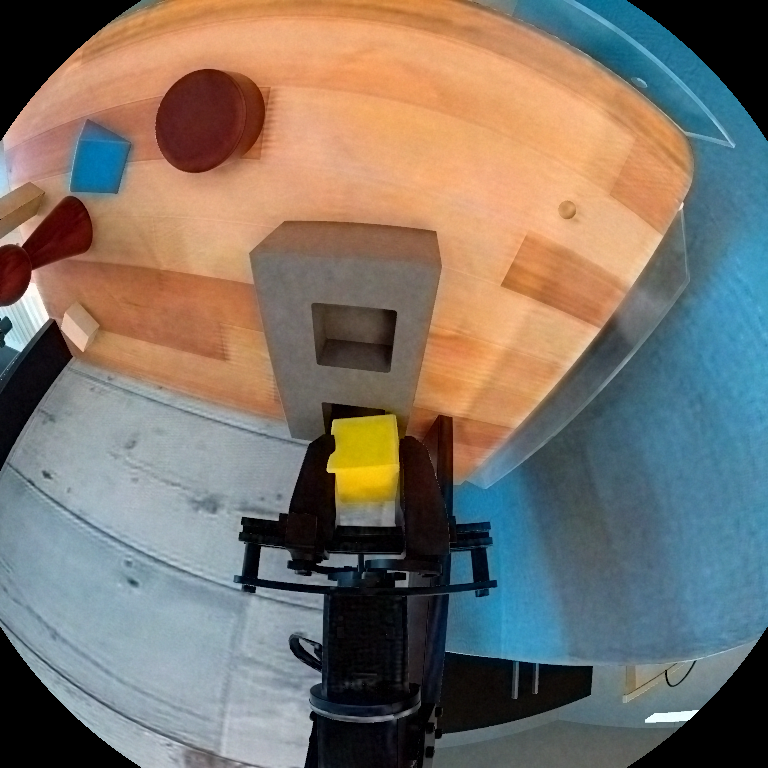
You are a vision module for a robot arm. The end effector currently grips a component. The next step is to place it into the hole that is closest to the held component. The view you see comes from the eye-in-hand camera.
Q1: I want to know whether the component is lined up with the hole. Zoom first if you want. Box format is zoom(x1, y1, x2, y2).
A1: zoom(310, 380, 460, 530)
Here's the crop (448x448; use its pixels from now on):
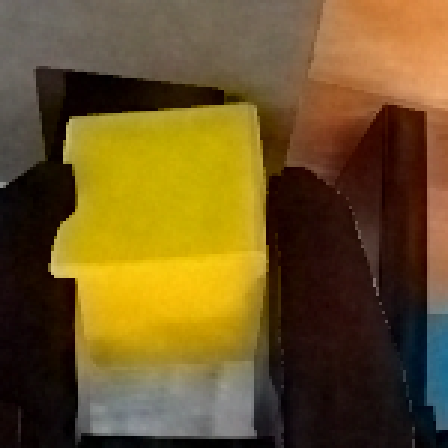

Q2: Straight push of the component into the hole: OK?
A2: Not yet. Swing the component's rear end 5° to the left and 8° away from the viewer, pivoting on its leading end. Turn it 11° clockwise, as seen from its rear end. Move the component 8 mm to the left. Then slide it straight in.

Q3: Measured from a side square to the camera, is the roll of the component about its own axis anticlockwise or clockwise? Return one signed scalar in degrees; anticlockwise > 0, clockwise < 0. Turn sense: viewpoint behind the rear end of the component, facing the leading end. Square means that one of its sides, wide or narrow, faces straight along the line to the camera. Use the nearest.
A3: 9

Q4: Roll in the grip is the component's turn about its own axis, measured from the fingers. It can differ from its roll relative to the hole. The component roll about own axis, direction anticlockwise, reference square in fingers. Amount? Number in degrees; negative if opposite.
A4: 9

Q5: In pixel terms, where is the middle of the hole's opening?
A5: (129, 133)

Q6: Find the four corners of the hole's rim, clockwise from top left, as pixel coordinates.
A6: (33, 65), (226, 88), (213, 192), (47, 170)

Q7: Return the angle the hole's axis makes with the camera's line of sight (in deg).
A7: 55°

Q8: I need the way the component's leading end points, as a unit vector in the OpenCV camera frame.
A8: [-0.02, -0.64, 0.77]

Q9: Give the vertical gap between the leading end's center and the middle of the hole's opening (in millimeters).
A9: 5 mm

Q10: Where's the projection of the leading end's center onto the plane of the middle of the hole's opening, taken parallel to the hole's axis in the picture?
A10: (177, 140)

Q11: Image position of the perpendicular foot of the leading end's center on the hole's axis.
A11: (123, 161)

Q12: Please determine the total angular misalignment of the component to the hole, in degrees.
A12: 9°
